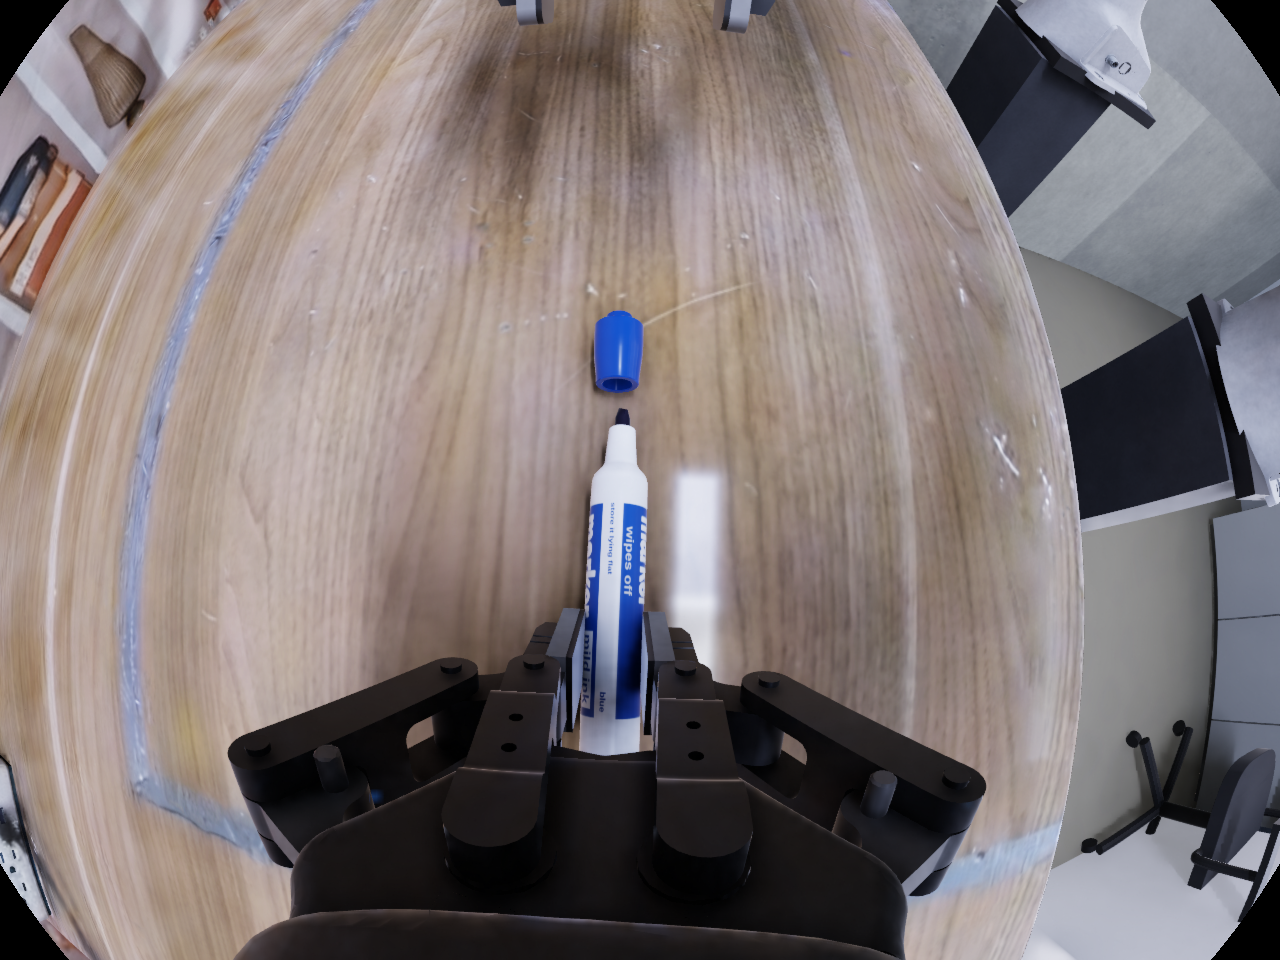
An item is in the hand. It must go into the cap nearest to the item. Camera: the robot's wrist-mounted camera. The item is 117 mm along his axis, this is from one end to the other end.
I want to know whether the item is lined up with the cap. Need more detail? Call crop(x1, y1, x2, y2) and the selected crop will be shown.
crop(570, 330, 720, 480)
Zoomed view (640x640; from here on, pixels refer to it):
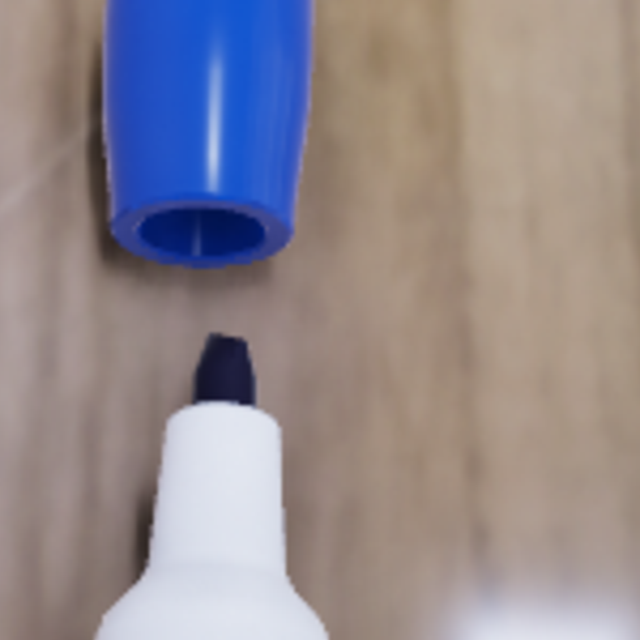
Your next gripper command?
Tilt the item's back end 4° away from the camera, pivoting on its leading end. Move the item 3.5 mm away from the camera. Then slide it straight in.
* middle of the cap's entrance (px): (201, 234)
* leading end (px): (221, 326)
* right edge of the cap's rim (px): (266, 236)
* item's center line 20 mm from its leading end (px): (209, 562)
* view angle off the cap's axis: 67°
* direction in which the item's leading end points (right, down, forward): [0.03, -0.96, 0.29]
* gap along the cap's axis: 9.5 mm
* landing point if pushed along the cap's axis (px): (224, 218)
